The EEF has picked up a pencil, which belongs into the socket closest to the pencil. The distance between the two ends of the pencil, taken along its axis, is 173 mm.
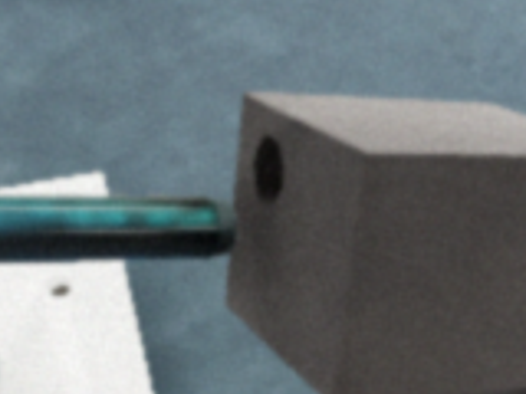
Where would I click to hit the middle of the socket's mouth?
(268, 171)
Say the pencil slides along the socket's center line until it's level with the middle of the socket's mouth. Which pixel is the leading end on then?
(254, 226)
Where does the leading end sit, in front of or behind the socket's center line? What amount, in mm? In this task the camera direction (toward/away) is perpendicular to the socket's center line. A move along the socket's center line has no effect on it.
4 mm behind
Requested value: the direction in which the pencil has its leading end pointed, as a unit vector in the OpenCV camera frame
[0.87, -0.08, 0.49]
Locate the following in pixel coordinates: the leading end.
(230, 227)
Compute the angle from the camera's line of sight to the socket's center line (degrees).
65
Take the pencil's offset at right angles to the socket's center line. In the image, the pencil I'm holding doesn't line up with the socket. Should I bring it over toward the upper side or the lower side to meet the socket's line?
upper
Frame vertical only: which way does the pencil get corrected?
Toward the top
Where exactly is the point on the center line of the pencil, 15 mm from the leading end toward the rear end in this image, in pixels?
(105, 228)
